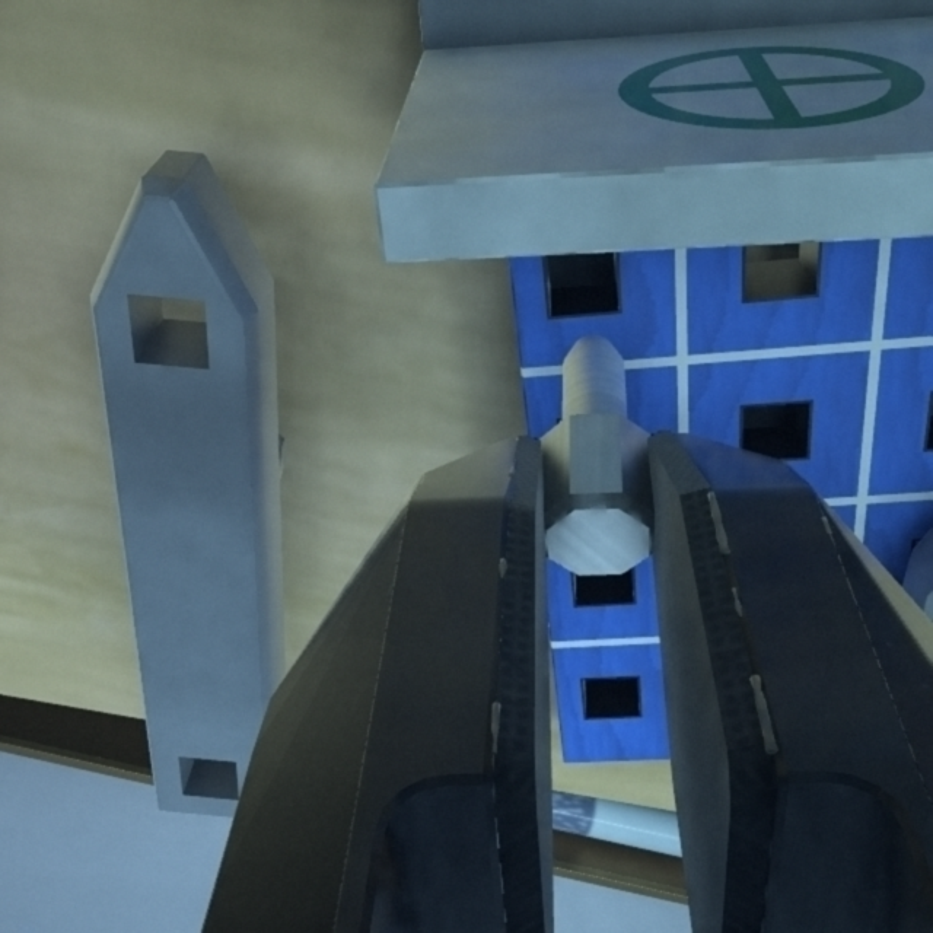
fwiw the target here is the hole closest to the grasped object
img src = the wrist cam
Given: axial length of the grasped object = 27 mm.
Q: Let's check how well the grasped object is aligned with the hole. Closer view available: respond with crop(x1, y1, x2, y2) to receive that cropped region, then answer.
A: crop(450, 130, 850, 530)
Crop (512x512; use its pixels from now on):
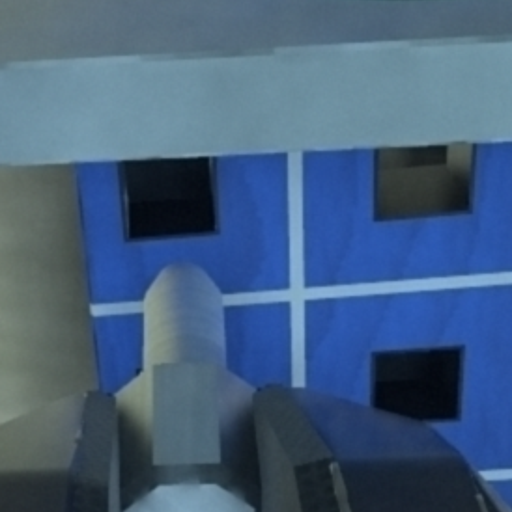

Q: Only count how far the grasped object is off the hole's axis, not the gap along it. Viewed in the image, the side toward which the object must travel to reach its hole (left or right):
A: Left

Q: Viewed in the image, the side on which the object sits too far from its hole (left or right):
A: Right

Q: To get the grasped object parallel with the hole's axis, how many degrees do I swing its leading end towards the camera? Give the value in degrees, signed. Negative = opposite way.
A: -11.8

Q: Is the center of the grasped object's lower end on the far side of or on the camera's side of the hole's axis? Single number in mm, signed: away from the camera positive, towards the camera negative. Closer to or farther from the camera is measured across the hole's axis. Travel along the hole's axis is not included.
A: 2.8

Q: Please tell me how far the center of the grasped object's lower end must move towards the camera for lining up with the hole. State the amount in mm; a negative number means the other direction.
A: 2.8

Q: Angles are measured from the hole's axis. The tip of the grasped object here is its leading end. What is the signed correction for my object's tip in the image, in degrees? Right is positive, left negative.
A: -1.7°

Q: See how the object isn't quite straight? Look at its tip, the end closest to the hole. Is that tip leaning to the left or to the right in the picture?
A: Right
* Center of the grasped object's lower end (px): (182, 279)
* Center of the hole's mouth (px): (168, 195)
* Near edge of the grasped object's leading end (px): (180, 255)
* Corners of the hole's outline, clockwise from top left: (120, 157), (211, 149), (215, 231), (127, 238)
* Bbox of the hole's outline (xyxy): [120, 149, 215, 238]
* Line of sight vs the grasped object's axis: 39.7°
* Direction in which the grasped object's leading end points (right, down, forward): [0.06, -0.72, 0.70]
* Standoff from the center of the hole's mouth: 10.8 mm
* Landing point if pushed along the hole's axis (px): (178, 223)
